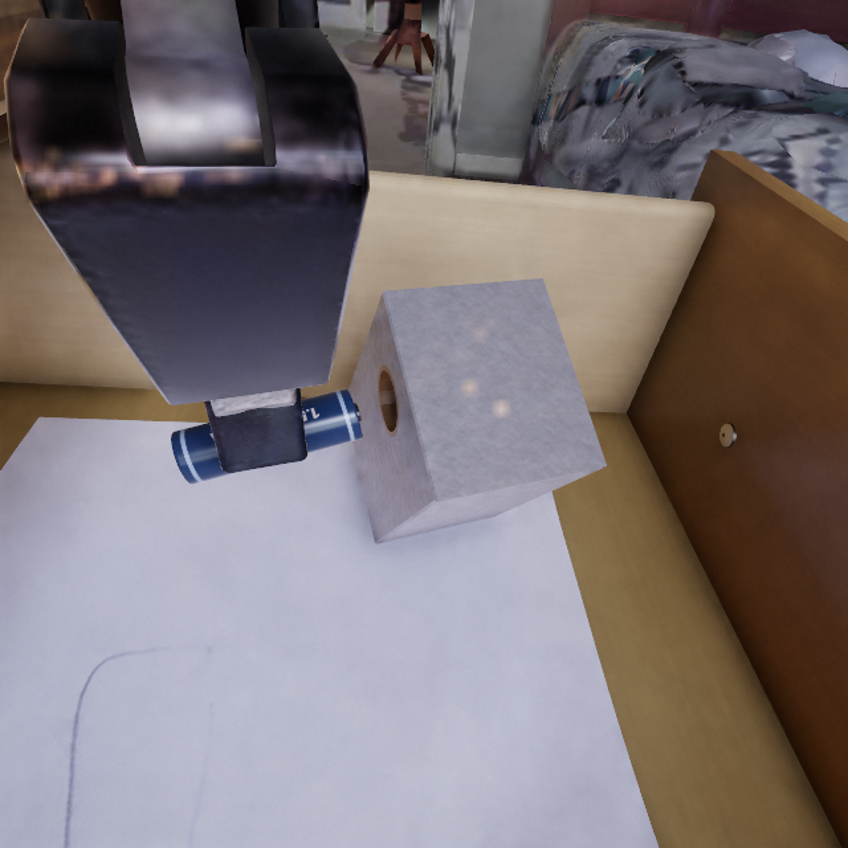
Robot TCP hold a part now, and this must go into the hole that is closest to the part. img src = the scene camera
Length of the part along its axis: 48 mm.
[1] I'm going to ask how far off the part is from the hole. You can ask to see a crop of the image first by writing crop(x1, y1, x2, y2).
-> crop(150, 240, 470, 560)
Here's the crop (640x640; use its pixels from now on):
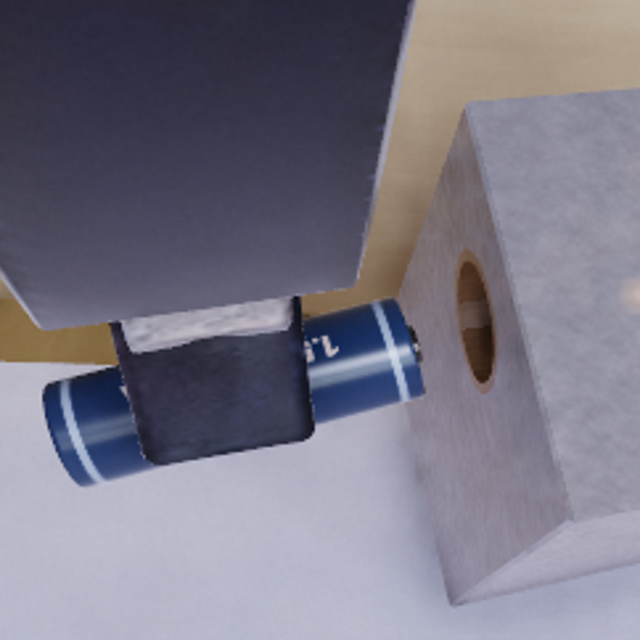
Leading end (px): [418, 345]
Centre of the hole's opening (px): [474, 323]
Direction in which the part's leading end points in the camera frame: [0.95, -0.27, 0.17]
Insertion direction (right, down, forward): [0.94, -0.15, 0.32]
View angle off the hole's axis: 74.9°
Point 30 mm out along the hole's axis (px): [257, 354]
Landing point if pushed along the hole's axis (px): [475, 337]
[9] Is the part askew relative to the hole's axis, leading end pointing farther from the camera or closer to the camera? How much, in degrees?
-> 8.1° closer
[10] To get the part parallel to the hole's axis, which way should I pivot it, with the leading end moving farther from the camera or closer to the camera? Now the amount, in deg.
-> 8.1° farther
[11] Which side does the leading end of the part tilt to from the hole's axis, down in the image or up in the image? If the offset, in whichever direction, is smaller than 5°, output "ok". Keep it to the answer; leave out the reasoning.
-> Up
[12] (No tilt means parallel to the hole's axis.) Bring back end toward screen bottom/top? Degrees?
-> Toward screen top, 6.8°
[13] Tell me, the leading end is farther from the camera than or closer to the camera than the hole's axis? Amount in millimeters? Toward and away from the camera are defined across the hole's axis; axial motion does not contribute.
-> 0.6 mm farther
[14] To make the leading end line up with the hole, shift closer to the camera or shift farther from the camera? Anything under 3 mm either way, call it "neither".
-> neither
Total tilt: 10.6°
